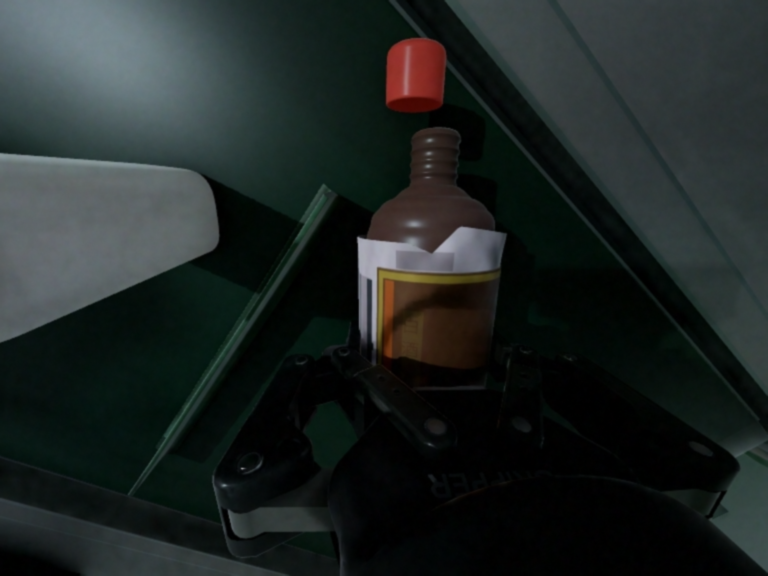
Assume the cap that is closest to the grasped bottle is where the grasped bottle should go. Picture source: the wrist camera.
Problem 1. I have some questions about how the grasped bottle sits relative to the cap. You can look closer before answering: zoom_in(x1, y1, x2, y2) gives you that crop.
zoom_in(310, 30, 590, 310)
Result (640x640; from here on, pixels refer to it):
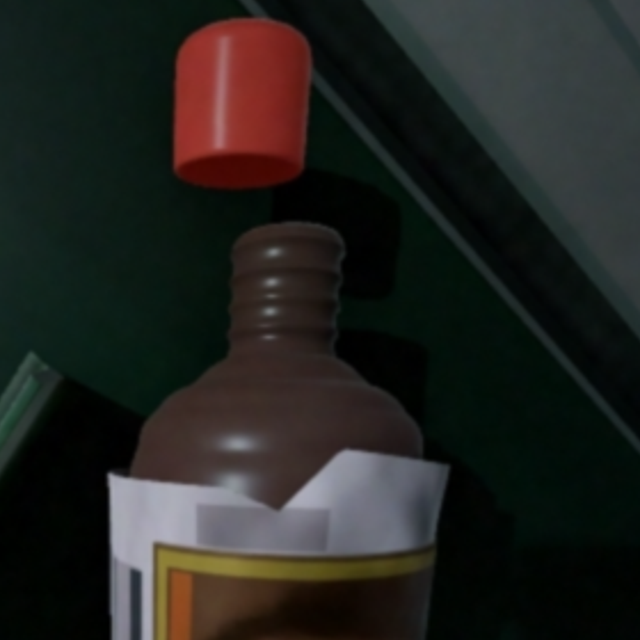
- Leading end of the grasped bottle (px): [287, 241]
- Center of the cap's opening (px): [237, 172]
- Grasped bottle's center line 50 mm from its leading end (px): [273, 478]
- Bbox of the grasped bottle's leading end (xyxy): [232, 220, 343, 258]
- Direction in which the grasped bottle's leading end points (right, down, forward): [0.02, -0.97, -0.24]
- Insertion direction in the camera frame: [0.01, -0.92, -0.39]
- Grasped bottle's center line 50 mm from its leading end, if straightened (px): [269, 474]
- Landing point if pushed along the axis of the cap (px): [293, 165]
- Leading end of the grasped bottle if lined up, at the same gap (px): [234, 245]
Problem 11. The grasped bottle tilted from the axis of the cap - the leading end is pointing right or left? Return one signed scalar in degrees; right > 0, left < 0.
-1
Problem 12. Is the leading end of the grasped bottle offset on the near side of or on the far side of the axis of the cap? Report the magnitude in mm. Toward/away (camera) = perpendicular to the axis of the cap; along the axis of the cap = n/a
Near side, 4 mm
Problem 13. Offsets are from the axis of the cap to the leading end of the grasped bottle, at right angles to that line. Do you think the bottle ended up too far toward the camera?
Yes
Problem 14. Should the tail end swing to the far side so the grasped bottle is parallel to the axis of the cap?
Yes
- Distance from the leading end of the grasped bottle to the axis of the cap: 12 mm
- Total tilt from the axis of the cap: 9°
